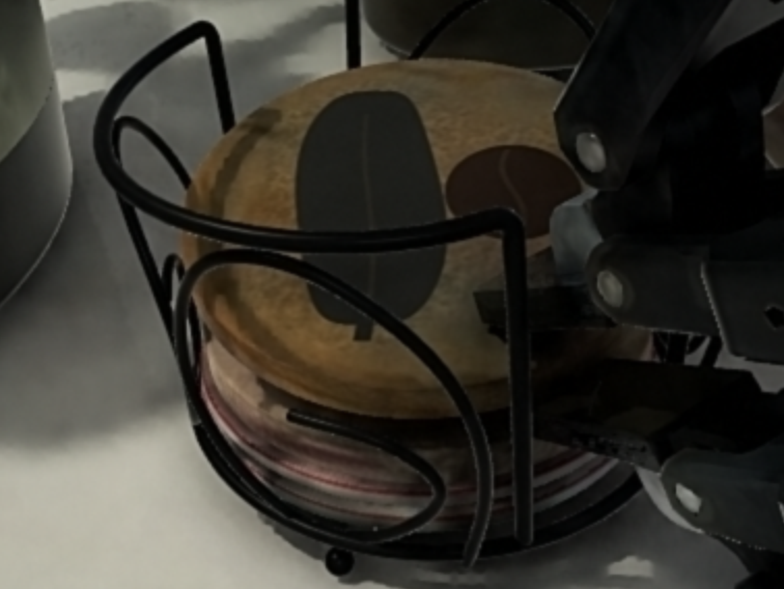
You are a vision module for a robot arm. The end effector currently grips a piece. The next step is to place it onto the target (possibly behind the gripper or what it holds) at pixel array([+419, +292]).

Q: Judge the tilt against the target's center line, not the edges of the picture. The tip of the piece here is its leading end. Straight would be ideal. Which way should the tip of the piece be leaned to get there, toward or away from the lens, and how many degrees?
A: Toward the lens, 11°
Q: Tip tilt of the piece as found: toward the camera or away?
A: As found, the tip is tilted 11° away from the camera.
